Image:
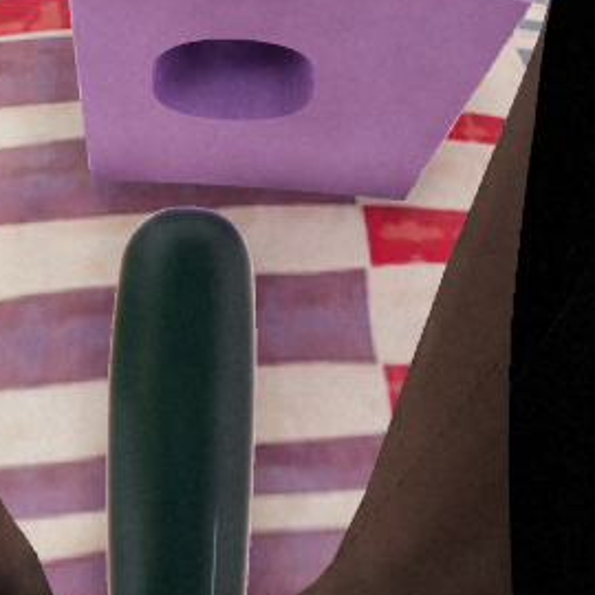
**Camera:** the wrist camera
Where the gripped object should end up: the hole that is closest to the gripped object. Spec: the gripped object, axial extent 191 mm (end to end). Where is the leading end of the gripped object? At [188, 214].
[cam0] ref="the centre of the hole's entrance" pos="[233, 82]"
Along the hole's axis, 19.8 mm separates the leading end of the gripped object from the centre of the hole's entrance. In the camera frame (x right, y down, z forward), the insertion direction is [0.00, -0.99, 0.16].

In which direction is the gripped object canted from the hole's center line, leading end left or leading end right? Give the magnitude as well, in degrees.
0°
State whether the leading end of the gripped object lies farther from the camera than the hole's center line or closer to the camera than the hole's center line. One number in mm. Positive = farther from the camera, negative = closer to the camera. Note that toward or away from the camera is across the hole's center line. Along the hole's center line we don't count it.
0.4
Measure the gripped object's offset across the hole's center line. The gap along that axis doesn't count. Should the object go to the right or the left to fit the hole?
It should go to the right.
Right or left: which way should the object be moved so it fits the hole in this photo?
right
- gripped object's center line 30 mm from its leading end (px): [179, 472]
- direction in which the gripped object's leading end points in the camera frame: [0.01, -0.99, 0.16]
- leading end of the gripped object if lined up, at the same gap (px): [231, 213]
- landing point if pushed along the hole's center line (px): [195, 83]
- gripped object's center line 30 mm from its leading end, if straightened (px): [181, 472]
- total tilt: 0°
